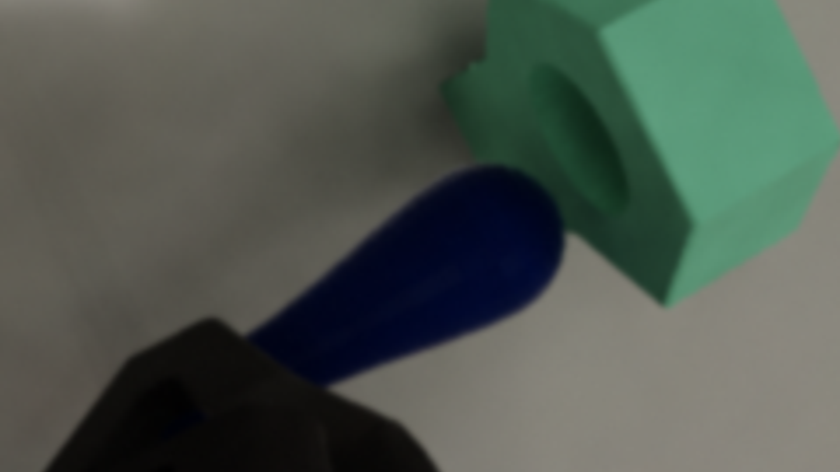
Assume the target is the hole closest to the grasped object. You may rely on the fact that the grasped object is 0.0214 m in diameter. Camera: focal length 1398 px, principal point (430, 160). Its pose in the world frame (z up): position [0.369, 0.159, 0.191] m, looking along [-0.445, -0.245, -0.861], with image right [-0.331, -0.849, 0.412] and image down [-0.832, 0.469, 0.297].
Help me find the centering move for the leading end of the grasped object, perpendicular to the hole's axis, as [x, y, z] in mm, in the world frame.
[10.1, 0.0, 6.6]
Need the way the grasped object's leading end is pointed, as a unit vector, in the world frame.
[0.13, -0.97, 0.18]
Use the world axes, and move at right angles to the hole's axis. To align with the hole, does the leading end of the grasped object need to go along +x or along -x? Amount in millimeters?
+x, 10.1 mm
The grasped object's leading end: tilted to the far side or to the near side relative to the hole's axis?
Near side
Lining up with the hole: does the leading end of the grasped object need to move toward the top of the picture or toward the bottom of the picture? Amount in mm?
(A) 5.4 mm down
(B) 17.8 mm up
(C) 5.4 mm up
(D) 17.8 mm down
C
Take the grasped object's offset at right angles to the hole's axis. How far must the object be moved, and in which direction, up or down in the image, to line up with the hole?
5.4 mm up
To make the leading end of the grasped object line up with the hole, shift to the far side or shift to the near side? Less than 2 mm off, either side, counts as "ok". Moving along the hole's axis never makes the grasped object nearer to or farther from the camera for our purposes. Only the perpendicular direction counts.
Near side
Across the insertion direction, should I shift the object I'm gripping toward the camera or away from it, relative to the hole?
I should shift it toward the camera.
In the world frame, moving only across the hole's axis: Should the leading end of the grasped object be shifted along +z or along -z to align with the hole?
+z
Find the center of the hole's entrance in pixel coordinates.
(577, 140)
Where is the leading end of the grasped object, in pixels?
(554, 199)
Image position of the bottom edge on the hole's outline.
(621, 215)
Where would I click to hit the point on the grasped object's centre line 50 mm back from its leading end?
(238, 388)
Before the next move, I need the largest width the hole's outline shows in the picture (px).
174 px
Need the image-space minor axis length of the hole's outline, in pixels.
59 px
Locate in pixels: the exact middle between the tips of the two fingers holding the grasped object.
(202, 380)
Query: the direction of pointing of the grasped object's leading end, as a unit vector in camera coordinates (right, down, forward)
[0.86, -0.51, 0.03]
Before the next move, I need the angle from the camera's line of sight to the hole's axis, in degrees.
70 deg
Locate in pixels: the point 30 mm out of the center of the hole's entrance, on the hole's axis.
(379, 251)
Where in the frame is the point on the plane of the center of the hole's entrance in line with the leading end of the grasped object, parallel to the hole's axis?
(574, 188)
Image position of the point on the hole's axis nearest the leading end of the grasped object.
(556, 152)
